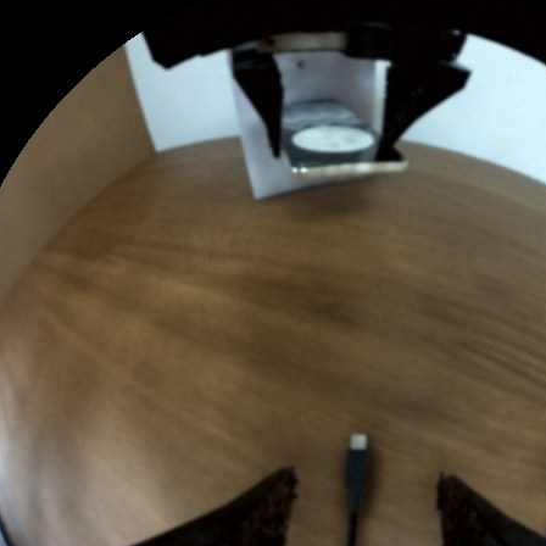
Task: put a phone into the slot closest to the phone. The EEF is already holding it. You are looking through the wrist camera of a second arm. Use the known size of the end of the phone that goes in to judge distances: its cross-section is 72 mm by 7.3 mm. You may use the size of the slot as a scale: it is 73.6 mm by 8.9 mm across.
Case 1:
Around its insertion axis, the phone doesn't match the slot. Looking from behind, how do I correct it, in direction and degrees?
Counter-clockwise by 3.4°
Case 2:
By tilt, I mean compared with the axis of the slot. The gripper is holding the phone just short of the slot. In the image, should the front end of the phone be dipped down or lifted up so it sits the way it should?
down
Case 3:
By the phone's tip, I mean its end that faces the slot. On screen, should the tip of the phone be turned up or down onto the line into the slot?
down
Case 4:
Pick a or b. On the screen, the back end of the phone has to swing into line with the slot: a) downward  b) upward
b
